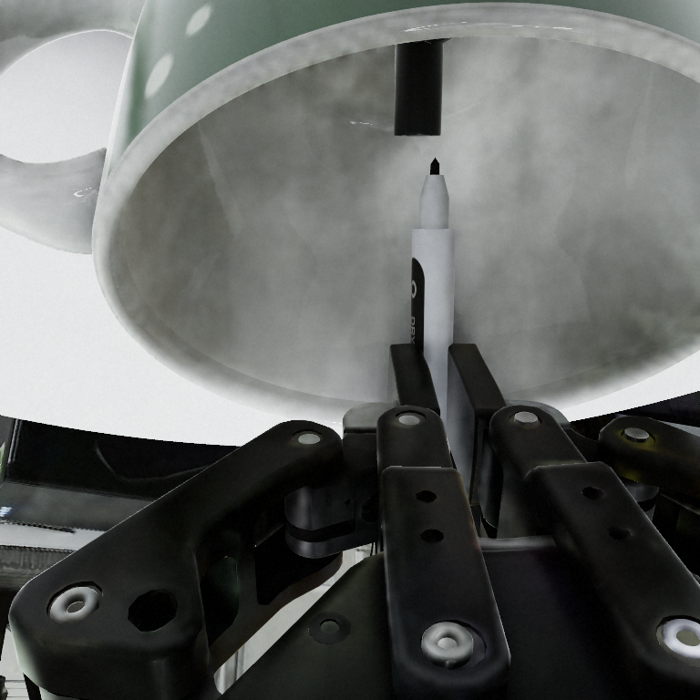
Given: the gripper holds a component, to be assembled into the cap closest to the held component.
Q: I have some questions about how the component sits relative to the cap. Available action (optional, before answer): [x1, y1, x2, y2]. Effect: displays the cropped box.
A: [350, 110, 550, 310]
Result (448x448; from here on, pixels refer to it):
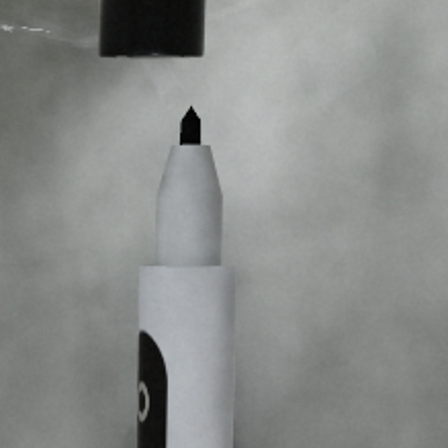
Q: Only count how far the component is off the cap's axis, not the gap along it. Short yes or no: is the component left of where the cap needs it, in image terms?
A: No
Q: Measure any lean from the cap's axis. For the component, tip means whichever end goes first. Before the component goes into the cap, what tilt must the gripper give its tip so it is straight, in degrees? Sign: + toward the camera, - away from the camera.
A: +5°
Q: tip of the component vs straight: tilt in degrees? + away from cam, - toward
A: +5°
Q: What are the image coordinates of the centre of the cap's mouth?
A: (151,57)
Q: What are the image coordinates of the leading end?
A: (191,105)
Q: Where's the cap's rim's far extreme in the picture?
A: (151,58)
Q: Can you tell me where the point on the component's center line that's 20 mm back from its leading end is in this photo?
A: (187,304)
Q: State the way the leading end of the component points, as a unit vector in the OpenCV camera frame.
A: [0.00, -0.98, -0.19]
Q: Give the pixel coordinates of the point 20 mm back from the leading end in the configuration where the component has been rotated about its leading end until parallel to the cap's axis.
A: (185,303)
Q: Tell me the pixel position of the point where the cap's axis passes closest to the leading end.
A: (150,105)
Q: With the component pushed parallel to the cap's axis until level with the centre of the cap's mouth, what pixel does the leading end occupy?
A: (192,58)
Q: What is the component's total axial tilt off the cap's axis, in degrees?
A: 5
